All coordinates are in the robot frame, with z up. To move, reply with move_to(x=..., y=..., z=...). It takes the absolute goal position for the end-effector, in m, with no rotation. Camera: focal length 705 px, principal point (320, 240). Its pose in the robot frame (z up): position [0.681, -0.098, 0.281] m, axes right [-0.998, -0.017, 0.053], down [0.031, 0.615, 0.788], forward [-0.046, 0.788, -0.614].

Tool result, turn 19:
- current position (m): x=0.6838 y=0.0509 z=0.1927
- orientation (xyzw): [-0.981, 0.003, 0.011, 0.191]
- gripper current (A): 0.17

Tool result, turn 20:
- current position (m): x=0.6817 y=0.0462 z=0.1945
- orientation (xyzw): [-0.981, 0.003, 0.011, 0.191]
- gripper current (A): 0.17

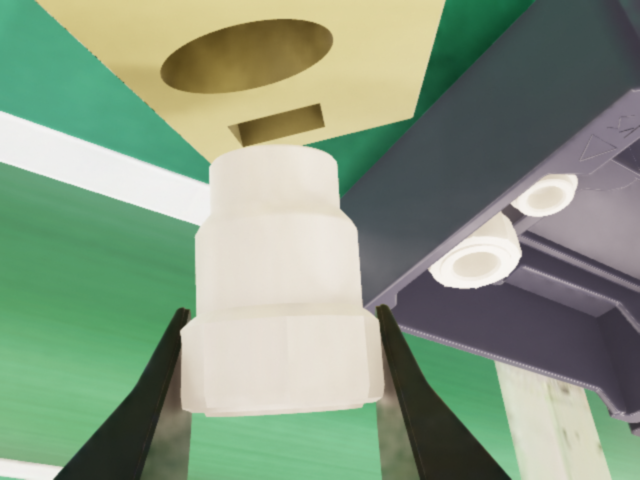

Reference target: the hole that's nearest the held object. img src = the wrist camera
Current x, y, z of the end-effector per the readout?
x=0.6817 y=0.0462 z=0.1945

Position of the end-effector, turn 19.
x=0.6838 y=0.0509 z=0.1927

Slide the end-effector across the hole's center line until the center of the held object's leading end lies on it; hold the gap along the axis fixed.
move_to(x=0.6822, y=0.0353, z=0.2013)
